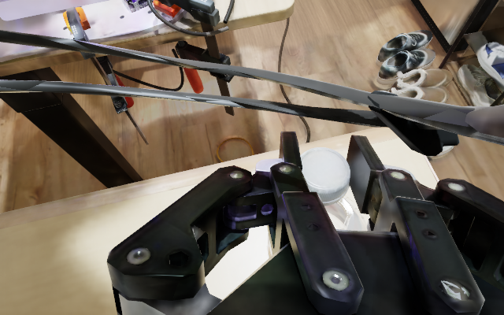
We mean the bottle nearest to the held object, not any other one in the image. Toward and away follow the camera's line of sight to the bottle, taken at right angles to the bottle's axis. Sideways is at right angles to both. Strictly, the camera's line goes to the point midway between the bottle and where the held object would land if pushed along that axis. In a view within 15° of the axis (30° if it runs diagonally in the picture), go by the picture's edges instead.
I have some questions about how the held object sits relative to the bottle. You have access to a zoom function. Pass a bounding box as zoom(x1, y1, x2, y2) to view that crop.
zoom(250, 110, 380, 240)
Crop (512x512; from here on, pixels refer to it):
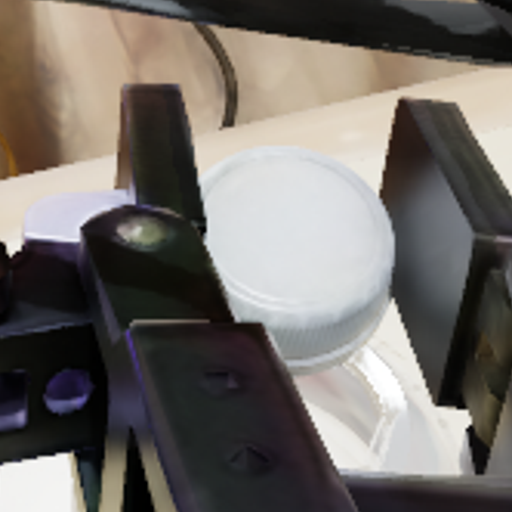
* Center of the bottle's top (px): [303, 402]
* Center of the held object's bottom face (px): [271, 274]
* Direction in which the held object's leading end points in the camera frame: [-0.01, 0.56, 0.83]
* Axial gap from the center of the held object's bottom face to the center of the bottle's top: 13.4 mm
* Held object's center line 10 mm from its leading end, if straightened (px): [280, 242]
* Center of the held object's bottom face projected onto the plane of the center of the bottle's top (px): [260, 314]

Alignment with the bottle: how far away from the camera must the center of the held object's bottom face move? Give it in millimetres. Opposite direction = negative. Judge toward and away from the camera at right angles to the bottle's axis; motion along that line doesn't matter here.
-9.9

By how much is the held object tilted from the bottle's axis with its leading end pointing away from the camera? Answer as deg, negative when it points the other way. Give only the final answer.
-7.6

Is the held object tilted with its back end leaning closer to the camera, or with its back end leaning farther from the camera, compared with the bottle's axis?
Farther

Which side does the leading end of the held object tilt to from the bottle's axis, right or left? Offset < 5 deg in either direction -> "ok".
ok
